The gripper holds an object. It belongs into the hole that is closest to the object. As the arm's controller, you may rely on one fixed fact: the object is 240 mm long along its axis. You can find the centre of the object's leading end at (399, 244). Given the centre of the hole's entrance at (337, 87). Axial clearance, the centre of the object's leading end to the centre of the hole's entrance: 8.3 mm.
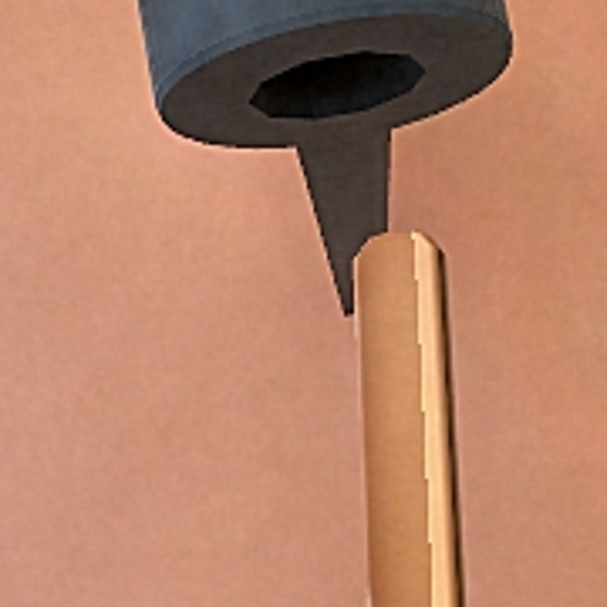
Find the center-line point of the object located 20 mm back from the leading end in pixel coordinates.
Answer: (414, 568)

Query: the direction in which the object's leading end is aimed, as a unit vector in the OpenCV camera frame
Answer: [-0.05, -0.95, 0.32]

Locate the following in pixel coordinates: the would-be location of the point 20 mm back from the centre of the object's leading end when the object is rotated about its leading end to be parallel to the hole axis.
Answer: (463, 566)

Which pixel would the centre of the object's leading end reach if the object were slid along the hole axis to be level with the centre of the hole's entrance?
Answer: (374, 117)

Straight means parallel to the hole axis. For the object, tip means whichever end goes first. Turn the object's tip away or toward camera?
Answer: toward

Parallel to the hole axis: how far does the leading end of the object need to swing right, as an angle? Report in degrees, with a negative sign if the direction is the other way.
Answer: -8

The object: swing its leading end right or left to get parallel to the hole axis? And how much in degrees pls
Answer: Left, 8°

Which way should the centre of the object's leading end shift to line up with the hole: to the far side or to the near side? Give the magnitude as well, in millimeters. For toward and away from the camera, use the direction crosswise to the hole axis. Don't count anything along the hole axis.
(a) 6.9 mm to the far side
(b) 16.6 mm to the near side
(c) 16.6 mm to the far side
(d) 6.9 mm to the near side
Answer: d

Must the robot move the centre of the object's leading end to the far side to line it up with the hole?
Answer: No

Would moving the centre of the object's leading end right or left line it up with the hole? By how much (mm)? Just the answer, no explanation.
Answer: Left, 1.8 mm

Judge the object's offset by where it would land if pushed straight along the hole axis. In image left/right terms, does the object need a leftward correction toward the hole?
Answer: Yes

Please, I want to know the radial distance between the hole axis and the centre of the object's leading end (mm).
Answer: 7.1 mm
